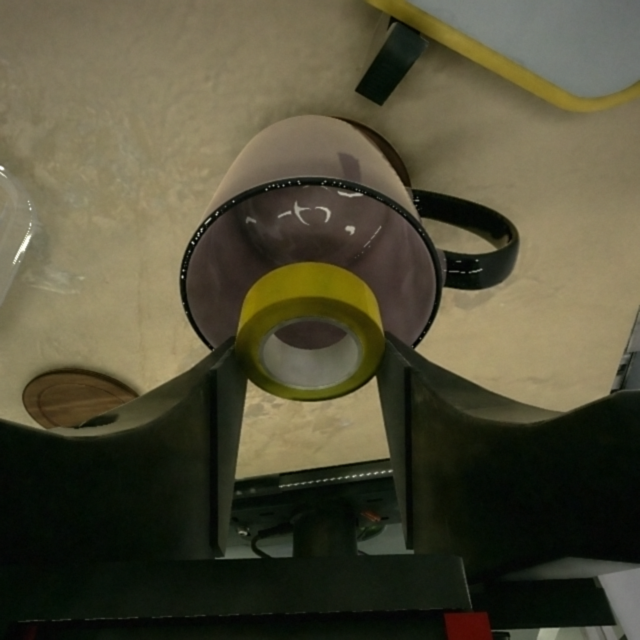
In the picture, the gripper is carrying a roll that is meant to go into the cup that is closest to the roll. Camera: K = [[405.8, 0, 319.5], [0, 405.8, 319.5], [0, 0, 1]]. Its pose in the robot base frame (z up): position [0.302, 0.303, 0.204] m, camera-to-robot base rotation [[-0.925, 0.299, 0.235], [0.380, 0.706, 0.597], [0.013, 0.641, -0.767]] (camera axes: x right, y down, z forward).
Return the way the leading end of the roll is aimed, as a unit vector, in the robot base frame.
[0.00, -0.02, -1.00]

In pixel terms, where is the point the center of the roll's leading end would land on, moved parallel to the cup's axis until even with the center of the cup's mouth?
[310, 311]

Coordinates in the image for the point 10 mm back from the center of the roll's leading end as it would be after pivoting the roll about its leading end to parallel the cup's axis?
[310, 339]

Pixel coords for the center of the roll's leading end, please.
[310, 319]

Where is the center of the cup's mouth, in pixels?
[311, 303]

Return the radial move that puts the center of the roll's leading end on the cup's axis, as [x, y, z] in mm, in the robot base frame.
[-1.8, -3.0, 0.0]

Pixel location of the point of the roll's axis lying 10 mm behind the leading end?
[310, 339]

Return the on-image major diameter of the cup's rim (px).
248

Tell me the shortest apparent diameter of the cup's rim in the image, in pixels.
197

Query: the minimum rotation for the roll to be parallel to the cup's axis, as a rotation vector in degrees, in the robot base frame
[1, 0, 0]

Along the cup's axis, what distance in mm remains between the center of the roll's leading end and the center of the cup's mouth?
5 mm

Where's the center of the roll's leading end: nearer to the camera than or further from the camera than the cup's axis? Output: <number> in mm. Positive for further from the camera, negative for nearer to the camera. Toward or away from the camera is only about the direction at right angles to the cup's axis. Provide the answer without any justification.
+3

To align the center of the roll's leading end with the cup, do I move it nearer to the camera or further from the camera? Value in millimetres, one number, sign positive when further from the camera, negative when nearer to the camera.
-3
